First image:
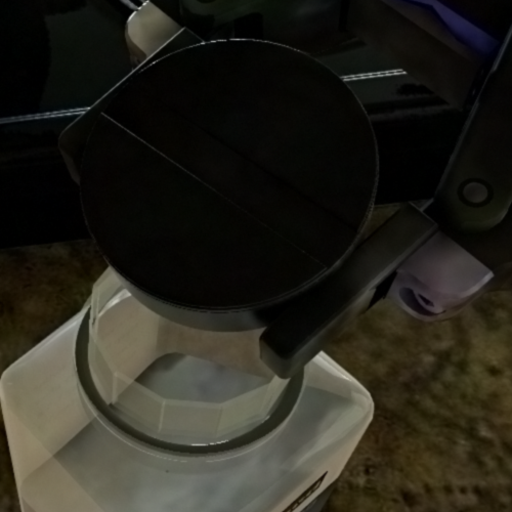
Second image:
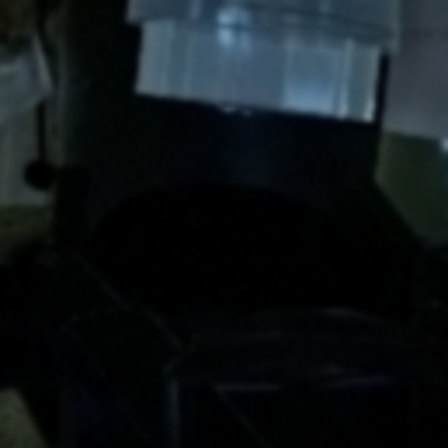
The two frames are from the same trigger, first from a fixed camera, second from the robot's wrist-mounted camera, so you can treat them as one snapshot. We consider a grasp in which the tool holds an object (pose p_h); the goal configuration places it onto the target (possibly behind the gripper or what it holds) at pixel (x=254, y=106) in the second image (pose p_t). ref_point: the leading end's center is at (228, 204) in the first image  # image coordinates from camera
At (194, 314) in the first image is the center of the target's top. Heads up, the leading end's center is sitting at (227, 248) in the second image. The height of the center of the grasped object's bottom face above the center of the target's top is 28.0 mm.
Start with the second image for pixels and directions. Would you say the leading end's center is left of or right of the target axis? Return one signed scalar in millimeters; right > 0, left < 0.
-2
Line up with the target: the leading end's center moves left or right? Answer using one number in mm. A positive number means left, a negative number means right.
-2
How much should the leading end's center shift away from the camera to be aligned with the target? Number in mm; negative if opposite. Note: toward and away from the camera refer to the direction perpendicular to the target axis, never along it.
10
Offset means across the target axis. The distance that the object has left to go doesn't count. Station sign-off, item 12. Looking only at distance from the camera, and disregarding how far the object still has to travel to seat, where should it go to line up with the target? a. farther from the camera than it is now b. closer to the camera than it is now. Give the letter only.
a
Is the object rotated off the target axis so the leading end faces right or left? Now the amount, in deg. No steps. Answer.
1° left
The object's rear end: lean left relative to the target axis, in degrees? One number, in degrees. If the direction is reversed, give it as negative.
-1
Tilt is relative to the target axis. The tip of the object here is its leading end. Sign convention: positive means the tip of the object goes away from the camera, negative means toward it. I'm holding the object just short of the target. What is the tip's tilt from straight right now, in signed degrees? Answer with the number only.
-22
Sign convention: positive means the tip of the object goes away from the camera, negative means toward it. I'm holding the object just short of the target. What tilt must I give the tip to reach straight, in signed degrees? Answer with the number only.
22
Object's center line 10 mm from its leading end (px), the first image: (224, 186)
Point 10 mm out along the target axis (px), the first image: (198, 289)
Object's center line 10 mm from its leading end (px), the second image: (222, 289)
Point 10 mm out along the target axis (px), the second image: (248, 154)
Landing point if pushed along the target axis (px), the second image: (246, 106)
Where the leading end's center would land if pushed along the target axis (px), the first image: (213, 281)
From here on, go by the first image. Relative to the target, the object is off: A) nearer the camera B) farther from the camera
B
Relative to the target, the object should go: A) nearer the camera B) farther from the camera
A
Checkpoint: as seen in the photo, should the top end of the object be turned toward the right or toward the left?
right
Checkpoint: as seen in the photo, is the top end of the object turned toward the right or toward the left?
left
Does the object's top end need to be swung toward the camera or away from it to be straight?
The top end needs to be swung away from the camera.
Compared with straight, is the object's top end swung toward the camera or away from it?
The top end is swung toward the camera.
